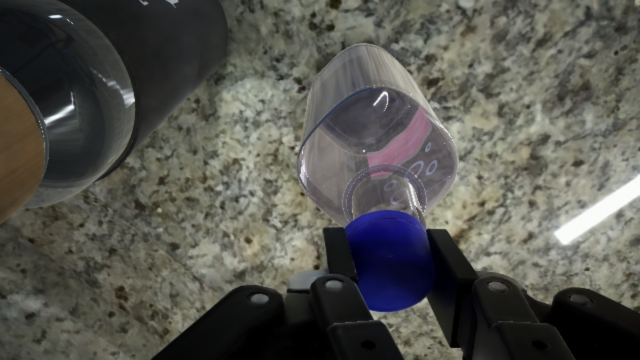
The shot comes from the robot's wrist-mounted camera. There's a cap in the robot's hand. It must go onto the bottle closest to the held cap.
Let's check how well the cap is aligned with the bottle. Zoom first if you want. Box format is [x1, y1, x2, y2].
[340, 160, 480, 300]
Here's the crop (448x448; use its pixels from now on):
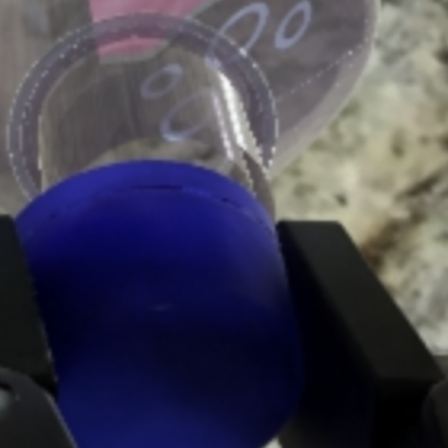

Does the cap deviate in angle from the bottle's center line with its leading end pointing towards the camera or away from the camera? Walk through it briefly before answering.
If it were straight, the cap would be seen about 32° from end-on
It's seen about 47° from end-on
Its back end leans 47 - 32 = 15° away from the camera, so its leading end points towards the camera
=> Towards

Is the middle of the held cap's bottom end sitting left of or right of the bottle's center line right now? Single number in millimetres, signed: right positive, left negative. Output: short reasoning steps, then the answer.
Leading end at (135, 261), bottle at (159, 224)
Gap along the axis ≈ 6.0 mm
Pushed straight on, it lands at (130, 232)
Its miss has a component of 30.4 px left
Scale that way ≈ 9.19 px/mm
Offset = 30.4 / 9.19 = 3.3 mm
=> -3.3
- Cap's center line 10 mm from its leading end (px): (148, 333)
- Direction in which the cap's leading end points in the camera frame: [-0.03, -0.63, 0.77]
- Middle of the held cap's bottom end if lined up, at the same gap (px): (165, 252)
